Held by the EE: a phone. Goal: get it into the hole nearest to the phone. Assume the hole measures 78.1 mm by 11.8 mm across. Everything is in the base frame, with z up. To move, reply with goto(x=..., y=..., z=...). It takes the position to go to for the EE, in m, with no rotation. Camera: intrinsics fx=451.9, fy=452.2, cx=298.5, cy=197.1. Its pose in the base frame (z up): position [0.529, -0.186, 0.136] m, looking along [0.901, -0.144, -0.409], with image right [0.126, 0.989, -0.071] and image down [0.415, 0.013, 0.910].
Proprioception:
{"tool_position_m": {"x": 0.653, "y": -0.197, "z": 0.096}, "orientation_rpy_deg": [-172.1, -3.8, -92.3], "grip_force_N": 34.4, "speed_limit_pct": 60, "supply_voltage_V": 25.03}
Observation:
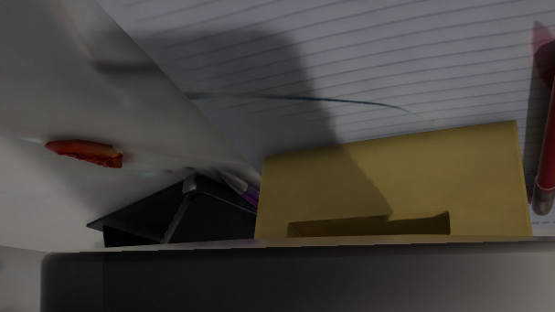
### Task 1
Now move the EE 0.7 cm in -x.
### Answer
goto(x=0.646, y=-0.197, z=0.096)
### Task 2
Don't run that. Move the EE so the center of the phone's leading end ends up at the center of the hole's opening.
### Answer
goto(x=0.661, y=-0.183, z=0.083)
